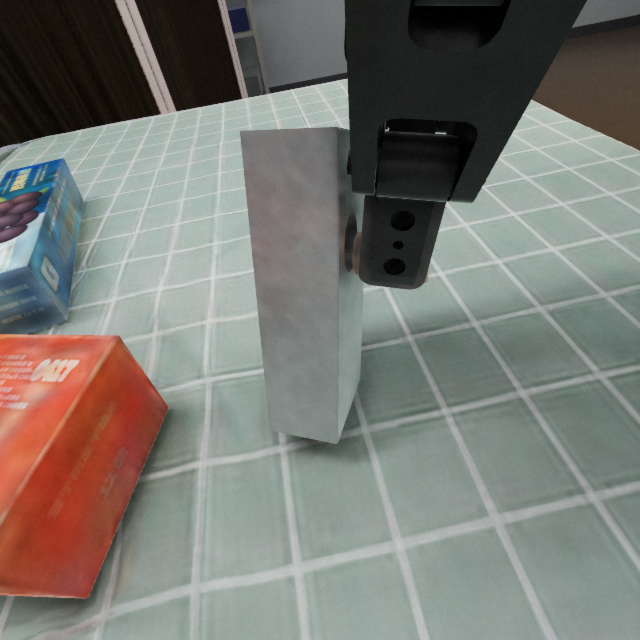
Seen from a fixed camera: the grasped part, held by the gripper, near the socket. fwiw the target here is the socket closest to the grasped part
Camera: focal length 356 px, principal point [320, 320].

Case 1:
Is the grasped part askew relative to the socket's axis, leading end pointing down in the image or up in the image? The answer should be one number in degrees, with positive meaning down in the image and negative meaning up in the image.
1.0
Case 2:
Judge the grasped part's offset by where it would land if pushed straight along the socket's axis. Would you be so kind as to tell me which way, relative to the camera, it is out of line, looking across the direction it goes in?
Away from the camera
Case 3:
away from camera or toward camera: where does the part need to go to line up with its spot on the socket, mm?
toward camera, 7 mm
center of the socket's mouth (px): [351, 242]
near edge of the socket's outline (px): [344, 242]
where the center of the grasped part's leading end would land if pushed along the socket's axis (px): [354, 253]
